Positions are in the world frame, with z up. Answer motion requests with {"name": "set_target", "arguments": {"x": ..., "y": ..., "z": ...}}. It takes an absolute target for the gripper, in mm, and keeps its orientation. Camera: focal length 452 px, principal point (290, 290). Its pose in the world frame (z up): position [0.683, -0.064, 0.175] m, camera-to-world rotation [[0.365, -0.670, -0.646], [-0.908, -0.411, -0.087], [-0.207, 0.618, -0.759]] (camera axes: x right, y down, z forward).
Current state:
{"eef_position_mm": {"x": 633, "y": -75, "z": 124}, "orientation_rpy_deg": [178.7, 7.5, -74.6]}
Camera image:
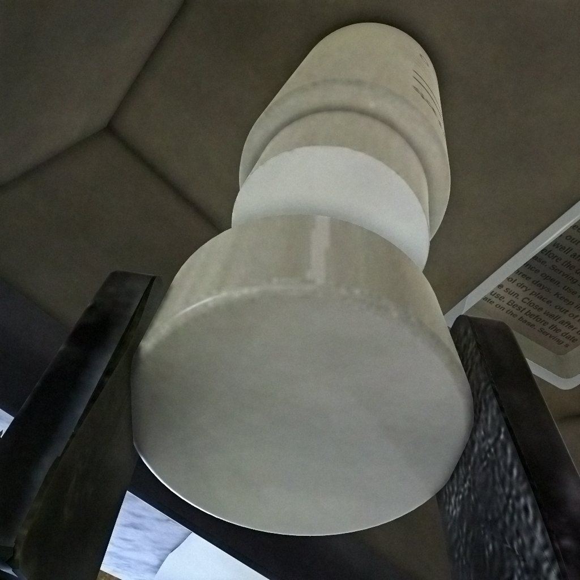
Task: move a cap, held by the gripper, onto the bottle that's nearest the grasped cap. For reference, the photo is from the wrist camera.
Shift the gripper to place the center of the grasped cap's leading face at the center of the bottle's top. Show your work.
Now at {"x": 633, "y": -75, "z": 124}
Move by {"x": 2, "y": 1, "z": -27}
x: 633 + 2 = 635
y: -75 + 1 = -74
z: 124 - 27 = 97
Final answer: {"name": "set_target", "arguments": {"x": 635, "y": -74, "z": 97}}
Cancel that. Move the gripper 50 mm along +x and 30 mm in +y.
{"name": "set_target", "arguments": {"x": 683, "y": -45, "z": 124}}
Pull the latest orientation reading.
[178.7, 7.5, -74.6]
